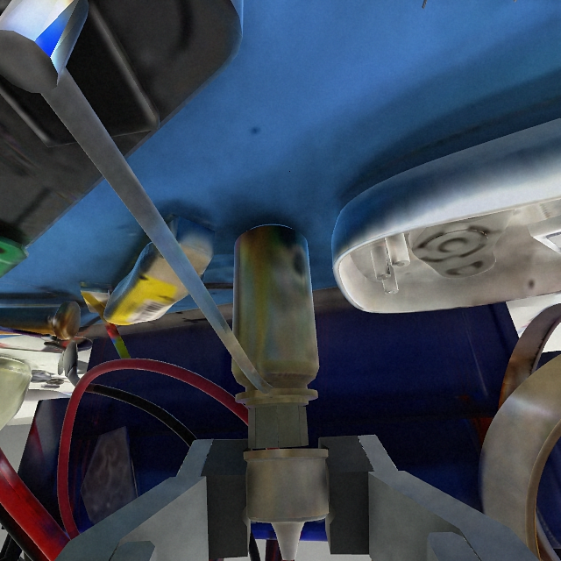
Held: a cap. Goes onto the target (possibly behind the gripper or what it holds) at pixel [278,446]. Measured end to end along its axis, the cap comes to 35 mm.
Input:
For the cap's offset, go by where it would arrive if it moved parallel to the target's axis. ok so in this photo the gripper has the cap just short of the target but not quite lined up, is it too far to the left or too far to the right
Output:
too far to the right
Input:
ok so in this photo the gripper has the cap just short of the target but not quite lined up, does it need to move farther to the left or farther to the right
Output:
farther to the left
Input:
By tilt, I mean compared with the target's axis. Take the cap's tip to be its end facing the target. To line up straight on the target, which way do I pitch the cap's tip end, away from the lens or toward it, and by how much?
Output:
Toward the lens, 5°
